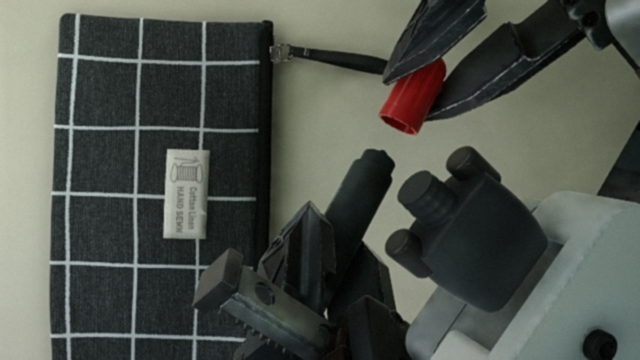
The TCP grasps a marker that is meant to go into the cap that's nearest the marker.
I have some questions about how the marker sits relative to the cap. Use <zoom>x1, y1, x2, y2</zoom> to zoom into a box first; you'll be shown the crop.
<zoom>290, 50, 500, 260</zoom>
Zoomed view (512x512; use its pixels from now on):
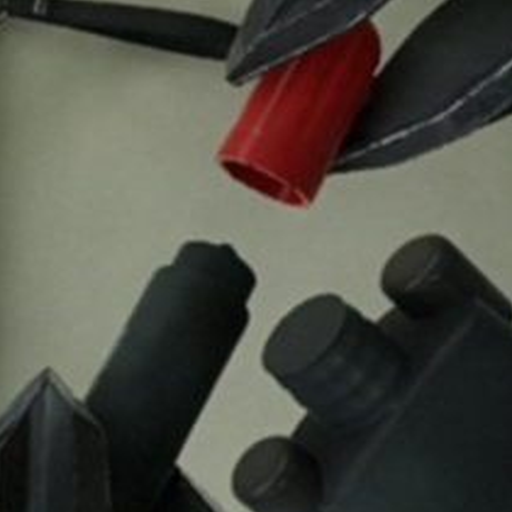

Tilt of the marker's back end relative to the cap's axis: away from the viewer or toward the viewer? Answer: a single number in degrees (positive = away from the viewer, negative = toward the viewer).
-20.4

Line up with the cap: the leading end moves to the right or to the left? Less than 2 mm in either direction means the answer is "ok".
ok

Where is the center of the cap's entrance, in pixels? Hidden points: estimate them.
[262, 182]

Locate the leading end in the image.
[229, 245]

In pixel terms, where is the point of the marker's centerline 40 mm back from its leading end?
[129, 429]

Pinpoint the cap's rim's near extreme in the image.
[267, 173]

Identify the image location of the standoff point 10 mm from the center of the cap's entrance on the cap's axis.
[236, 231]

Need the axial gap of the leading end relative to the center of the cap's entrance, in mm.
12.8 mm

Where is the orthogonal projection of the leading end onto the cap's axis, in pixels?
[229, 244]

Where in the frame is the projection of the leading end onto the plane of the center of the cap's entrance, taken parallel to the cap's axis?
[262, 183]
